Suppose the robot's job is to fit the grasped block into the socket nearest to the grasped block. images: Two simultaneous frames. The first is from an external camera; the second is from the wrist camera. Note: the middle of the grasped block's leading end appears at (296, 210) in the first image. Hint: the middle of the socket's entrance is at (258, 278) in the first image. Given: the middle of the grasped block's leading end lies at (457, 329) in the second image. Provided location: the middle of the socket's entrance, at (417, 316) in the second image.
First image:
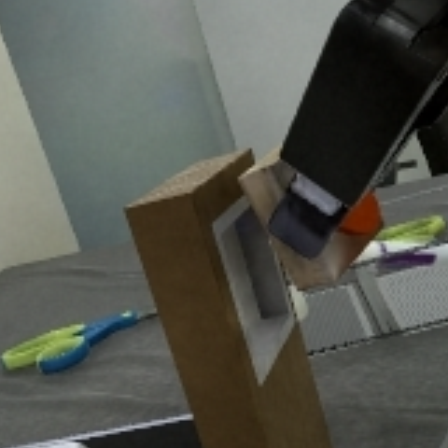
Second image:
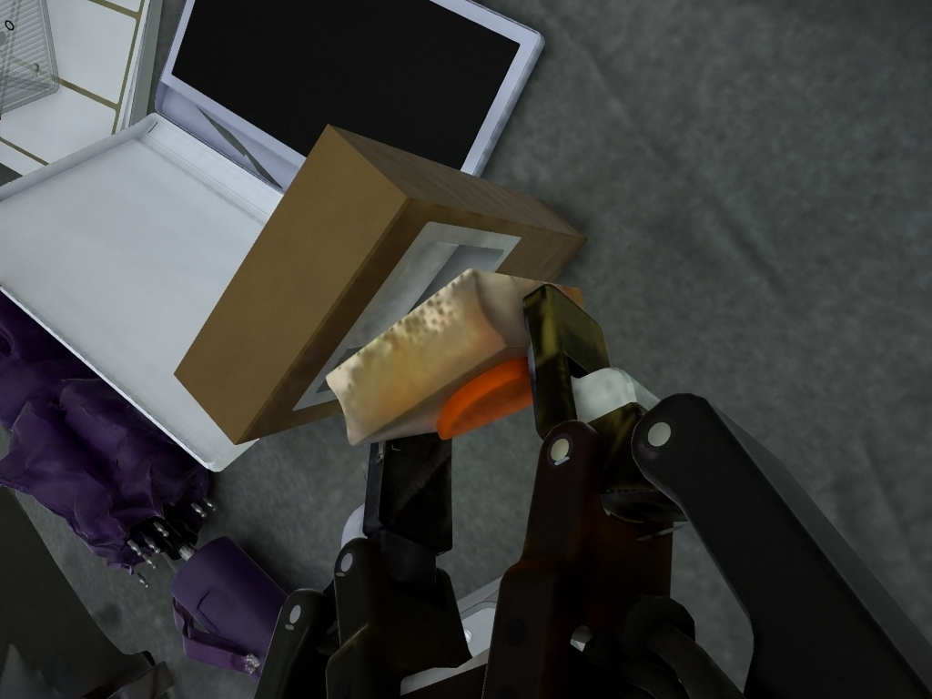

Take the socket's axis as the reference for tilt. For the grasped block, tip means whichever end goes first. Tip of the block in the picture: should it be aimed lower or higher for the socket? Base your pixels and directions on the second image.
lower

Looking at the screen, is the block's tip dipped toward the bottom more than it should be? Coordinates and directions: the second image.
No

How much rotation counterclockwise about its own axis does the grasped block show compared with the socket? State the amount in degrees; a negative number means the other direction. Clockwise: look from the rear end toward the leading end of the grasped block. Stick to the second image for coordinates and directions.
5

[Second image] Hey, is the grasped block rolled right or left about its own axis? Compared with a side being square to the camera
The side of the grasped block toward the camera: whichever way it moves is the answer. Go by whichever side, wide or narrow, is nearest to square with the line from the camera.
left

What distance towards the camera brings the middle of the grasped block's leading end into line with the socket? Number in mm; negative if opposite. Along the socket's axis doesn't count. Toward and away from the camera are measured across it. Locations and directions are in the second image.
-24.7

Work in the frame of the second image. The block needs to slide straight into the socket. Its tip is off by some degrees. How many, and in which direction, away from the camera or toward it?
4 degrees, away from the camera.

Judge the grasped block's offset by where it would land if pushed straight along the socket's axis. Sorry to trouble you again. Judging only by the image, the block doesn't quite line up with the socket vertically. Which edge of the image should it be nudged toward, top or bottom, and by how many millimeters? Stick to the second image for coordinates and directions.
Bottom, 4.9 mm

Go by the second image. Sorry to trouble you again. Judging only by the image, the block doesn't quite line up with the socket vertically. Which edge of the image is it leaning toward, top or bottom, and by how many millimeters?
Top, 4.9 mm
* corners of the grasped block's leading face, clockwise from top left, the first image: (235, 179), (295, 132), (349, 236), (297, 293)
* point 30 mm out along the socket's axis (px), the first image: (332, 265)
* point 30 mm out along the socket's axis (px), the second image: (490, 387)
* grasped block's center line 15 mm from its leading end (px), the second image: (481, 382)
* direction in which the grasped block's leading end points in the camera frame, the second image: [-0.39, -0.88, 0.28]
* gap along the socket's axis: 18.4 mm
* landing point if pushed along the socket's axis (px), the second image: (407, 281)
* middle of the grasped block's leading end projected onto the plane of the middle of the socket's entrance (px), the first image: (253, 219)

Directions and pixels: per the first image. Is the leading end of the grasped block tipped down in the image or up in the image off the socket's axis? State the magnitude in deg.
5° down

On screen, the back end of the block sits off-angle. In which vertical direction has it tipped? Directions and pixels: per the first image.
Up
